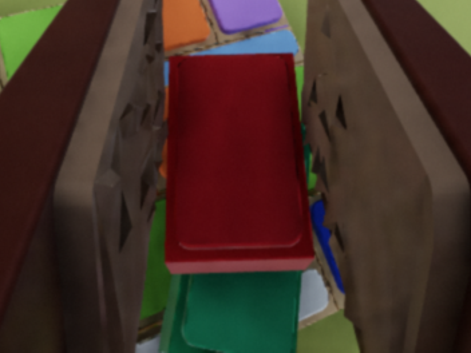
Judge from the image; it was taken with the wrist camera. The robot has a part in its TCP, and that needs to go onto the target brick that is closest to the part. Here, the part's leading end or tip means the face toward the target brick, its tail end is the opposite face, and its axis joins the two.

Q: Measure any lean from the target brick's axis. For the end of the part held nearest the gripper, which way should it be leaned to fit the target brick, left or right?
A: right
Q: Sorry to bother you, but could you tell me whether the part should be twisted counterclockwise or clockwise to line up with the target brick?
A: Clockwise
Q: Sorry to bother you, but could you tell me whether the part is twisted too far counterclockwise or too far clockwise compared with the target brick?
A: Counterclockwise
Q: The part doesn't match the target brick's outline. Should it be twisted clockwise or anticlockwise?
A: clockwise
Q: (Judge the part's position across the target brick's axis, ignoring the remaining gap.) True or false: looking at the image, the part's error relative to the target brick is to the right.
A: False
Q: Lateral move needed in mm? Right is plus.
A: 3.6 mm
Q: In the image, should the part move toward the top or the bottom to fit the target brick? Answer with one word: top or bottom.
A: bottom
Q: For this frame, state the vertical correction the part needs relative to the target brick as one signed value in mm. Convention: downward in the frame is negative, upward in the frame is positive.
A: -5.5 mm
